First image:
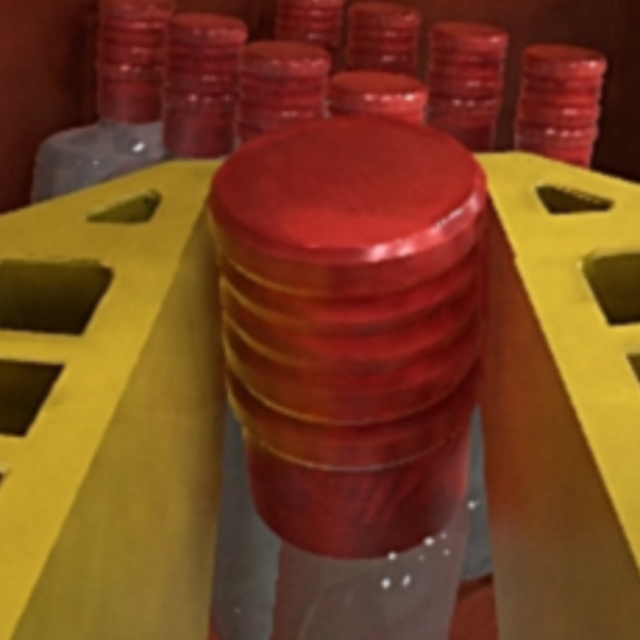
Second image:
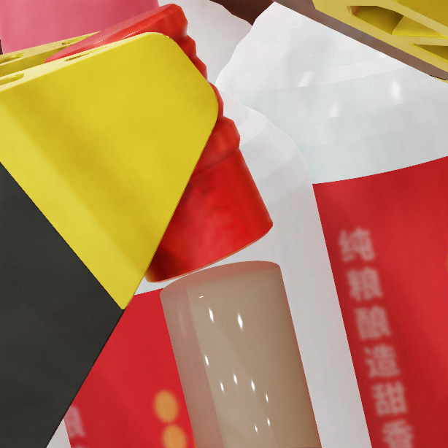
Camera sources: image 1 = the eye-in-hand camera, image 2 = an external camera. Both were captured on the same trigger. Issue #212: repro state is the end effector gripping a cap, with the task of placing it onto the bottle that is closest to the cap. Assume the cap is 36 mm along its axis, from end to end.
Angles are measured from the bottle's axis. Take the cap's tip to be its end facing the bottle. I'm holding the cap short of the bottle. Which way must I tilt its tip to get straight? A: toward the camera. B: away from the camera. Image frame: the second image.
B
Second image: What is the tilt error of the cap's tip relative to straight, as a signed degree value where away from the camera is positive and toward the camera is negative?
-7°
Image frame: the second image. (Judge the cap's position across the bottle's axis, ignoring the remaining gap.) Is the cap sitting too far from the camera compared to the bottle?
Yes
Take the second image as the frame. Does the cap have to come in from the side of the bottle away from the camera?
Yes
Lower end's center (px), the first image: [358, 484]
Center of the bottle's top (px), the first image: [377, 512]
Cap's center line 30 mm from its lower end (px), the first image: [349, 240]
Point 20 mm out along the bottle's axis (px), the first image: [400, 345]
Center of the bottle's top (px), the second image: [220, 281]
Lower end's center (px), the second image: [211, 255]
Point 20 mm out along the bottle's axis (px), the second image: [189, 153]
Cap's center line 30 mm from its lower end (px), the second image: [127, 72]
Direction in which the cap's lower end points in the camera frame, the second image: [0.40, 0.90, 0.18]
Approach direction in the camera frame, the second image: [0.20, 0.94, 0.28]
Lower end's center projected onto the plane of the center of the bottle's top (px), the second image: [216, 278]
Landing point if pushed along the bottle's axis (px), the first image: [355, 512]
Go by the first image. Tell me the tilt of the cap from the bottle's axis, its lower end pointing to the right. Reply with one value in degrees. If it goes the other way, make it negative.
6
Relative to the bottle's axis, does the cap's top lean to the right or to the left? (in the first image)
Left
